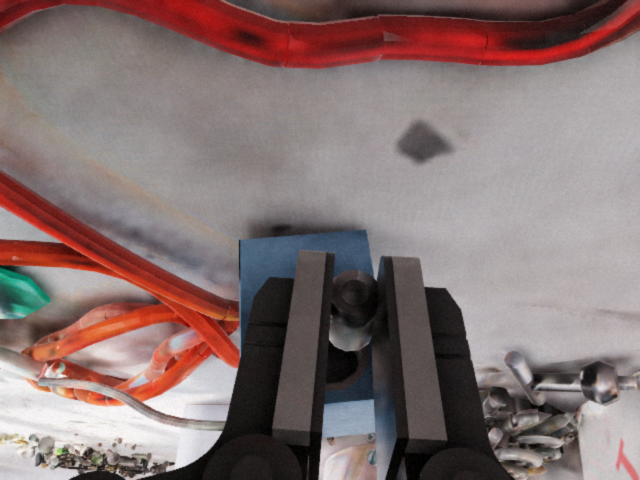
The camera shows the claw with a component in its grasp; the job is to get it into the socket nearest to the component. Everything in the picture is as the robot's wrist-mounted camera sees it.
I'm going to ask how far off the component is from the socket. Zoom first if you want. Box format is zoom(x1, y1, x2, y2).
zoom(250, 240, 440, 430)
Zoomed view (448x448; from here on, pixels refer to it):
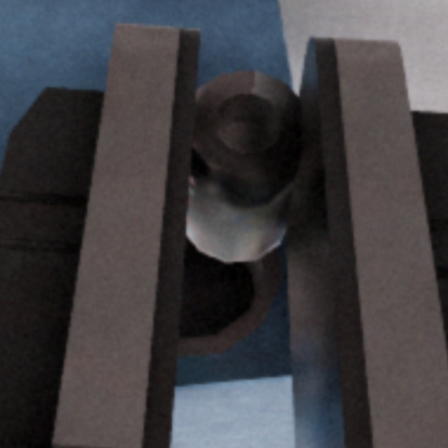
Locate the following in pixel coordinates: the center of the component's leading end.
(233, 217)
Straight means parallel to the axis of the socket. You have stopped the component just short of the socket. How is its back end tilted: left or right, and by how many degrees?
Right, 1.6°
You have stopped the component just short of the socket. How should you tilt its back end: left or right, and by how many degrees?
Left, 1.6°
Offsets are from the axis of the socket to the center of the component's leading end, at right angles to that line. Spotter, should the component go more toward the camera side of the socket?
Yes
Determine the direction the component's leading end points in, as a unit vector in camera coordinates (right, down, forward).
[-0.02, 0.60, 0.80]
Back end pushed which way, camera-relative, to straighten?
Toward the camera.
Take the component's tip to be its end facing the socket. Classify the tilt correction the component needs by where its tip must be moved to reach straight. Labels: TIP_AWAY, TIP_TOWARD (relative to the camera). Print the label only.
TIP_AWAY
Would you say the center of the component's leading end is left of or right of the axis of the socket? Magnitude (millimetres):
Right, 4.1 mm
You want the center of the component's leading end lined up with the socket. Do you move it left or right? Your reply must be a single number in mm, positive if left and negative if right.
4.1
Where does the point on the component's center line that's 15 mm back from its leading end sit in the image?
(245, 136)
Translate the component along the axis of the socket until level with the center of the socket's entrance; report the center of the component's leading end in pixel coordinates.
(232, 224)
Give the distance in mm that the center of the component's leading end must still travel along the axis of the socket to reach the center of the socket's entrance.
1.6 mm
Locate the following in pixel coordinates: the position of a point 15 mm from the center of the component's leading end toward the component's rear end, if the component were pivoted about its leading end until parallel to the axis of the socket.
(240, 146)
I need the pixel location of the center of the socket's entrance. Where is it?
(186, 262)
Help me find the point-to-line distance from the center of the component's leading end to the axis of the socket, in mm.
5.8 mm
